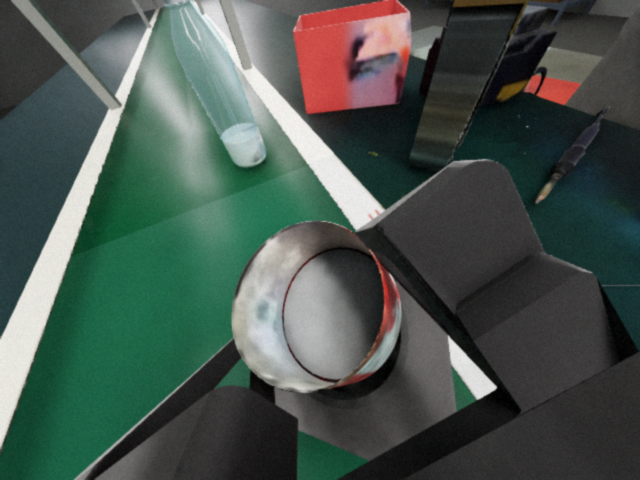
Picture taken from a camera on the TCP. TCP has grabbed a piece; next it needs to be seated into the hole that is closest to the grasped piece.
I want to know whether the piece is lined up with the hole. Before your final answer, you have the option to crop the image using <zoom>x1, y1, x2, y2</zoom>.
<zoom>190, 180, 490, 480</zoom>
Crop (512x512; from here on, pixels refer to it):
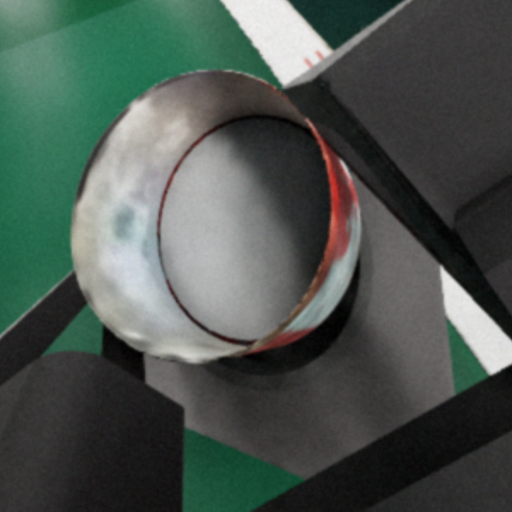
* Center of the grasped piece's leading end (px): (244, 214)
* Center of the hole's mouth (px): (248, 246)
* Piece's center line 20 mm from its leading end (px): (216, 203)
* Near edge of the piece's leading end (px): (360, 248)
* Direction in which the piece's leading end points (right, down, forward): [0.52, 0.43, 0.74]
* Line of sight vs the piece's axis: 30°
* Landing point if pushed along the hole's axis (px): (258, 220)
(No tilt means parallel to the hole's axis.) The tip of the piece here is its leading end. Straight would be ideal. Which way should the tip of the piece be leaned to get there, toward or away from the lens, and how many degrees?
Away from the lens, 6°
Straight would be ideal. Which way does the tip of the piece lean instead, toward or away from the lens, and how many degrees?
Toward the lens, 6°
